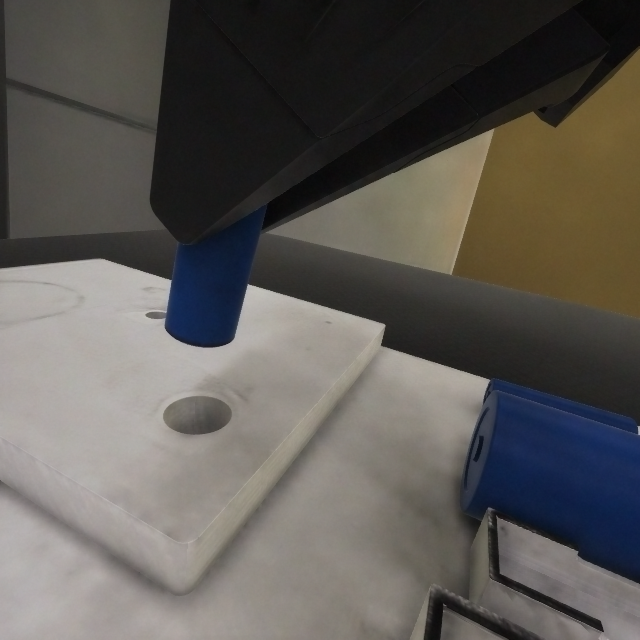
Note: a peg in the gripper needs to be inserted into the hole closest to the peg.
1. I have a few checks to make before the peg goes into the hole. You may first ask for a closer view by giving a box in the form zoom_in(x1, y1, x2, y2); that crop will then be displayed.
zoom_in(40, 180, 390, 530)
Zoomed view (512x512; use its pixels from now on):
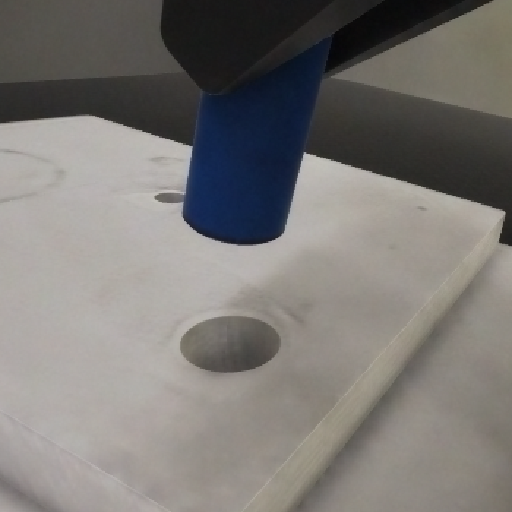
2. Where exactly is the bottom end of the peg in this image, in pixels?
(234,220)
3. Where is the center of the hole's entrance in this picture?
(231,341)
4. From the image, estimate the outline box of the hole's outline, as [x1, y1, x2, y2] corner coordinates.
[180, 315, 279, 371]
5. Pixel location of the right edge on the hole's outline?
(280,340)
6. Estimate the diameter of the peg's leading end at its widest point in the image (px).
104 px
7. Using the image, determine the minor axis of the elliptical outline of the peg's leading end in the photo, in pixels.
47 px
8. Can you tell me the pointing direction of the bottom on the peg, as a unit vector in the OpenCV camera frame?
[-0.30, 0.88, 0.37]
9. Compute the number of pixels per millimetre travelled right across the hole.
5.8
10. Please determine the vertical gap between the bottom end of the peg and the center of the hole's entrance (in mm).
25.3 mm
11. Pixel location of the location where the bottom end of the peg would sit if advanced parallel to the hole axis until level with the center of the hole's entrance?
(226,353)
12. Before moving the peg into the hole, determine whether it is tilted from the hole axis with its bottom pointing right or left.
left
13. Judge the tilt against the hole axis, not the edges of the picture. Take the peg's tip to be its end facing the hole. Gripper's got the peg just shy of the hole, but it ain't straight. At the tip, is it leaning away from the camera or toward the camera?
Away
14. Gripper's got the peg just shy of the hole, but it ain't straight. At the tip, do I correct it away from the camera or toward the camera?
Toward
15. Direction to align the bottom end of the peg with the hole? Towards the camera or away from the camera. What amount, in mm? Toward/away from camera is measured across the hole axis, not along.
away, 3.5 mm
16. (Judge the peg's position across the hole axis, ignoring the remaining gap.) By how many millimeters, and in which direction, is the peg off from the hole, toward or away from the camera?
3.5 mm toward the camera
